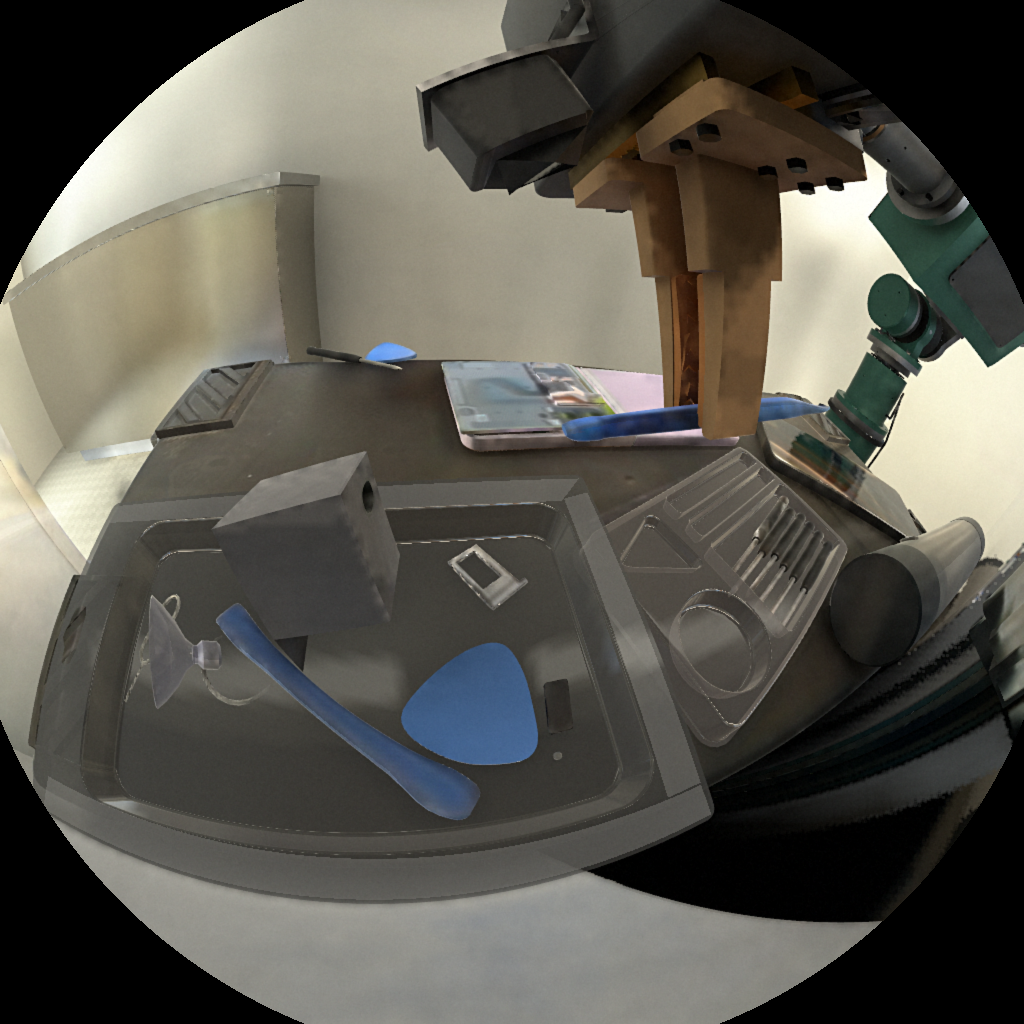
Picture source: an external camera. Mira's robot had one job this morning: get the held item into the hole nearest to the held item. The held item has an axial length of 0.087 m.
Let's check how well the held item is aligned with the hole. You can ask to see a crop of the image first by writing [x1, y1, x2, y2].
[260, 210, 760, 710]
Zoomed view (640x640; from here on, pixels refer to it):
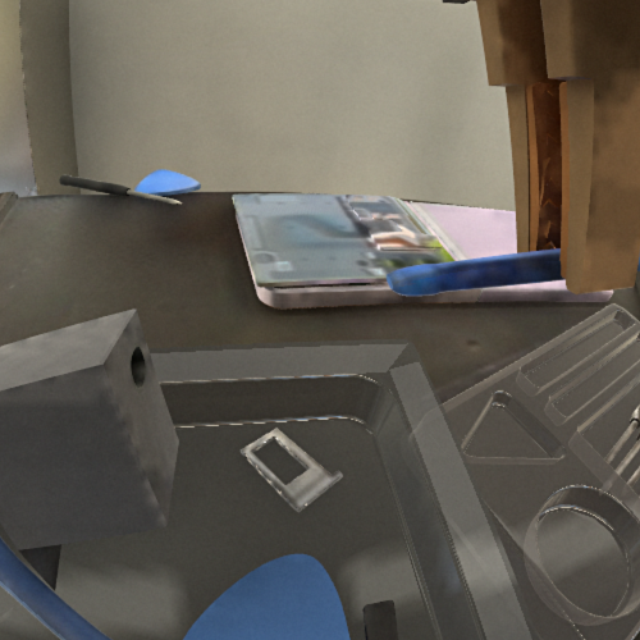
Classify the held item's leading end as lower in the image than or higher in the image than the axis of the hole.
higher
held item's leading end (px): (386, 284)
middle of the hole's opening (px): (138, 367)
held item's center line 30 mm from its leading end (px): (541, 263)
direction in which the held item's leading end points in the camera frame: [-0.98, 0.19, -0.08]
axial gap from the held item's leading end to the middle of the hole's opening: 42.6 mm
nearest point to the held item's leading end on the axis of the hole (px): (392, 312)
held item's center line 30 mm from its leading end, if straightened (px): (539, 260)
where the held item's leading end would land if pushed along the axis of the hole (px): (133, 338)
